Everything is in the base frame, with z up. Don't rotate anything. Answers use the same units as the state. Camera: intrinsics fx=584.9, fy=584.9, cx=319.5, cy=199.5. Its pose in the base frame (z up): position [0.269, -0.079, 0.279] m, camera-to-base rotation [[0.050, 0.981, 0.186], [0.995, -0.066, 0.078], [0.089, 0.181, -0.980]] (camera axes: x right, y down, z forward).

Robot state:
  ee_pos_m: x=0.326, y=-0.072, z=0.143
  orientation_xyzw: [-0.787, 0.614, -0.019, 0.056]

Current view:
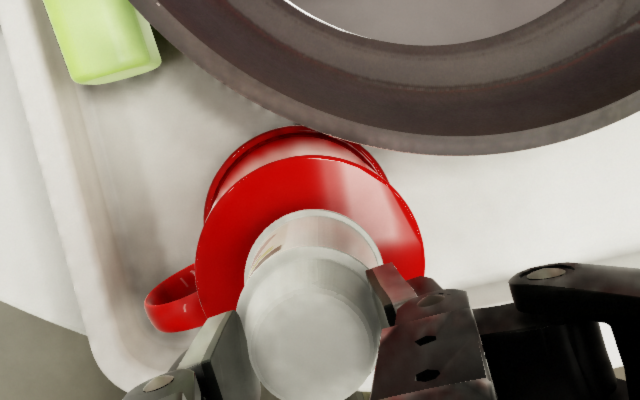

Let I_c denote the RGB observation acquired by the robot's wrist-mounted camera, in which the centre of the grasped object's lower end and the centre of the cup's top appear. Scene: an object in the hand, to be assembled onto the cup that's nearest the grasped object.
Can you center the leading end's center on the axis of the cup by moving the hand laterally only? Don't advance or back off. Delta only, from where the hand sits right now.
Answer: x=0.000, y=0.000, z=0.000
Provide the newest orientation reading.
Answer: [-0.787, 0.614, -0.019, 0.056]
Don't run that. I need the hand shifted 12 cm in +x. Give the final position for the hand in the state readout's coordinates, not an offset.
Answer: x=0.446, y=-0.072, z=0.143
